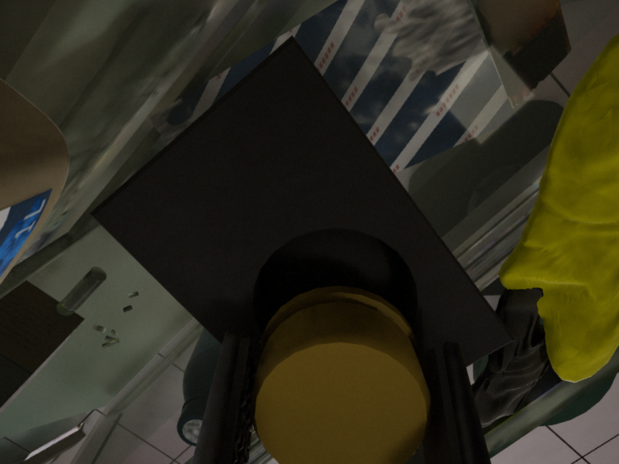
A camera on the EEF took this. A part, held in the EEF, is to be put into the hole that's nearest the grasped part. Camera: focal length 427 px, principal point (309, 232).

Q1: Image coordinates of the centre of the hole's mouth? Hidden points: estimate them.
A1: (334, 305)

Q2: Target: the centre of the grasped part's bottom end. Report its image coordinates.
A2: (337, 358)

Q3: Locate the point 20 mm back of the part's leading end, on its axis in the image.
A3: (339, 405)

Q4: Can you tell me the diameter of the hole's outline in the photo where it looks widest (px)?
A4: 165 px

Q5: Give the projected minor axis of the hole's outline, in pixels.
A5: 144 px

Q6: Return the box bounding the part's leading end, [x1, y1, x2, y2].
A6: [259, 285, 417, 424]

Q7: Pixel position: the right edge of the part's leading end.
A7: (418, 355)

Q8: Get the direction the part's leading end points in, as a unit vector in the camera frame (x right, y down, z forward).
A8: [0.04, -0.28, 0.96]

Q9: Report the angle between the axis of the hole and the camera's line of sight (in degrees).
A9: 30.5°

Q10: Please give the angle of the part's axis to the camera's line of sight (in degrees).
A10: 32.8°

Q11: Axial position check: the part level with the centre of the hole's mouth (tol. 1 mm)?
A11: No

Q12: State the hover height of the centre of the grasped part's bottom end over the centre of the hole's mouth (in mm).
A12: 5.3 mm

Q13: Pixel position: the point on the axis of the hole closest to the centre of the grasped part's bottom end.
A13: (335, 315)

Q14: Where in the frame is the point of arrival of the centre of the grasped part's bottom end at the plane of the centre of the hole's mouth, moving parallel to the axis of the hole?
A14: (337, 347)

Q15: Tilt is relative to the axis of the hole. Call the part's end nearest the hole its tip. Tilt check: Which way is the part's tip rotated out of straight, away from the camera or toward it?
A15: The tip is rotated 4.5° away from the camera.

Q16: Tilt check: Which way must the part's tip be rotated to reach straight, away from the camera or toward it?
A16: The tip must be rotated 4.5° toward the camera.

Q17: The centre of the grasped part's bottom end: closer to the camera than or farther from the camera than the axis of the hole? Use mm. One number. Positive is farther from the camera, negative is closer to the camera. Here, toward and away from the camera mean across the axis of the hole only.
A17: 14.6

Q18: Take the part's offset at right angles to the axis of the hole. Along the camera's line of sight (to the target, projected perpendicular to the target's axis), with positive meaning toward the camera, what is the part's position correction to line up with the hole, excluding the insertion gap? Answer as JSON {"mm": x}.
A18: {"mm": 14.6}

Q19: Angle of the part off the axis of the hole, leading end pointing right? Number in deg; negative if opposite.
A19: 0.7
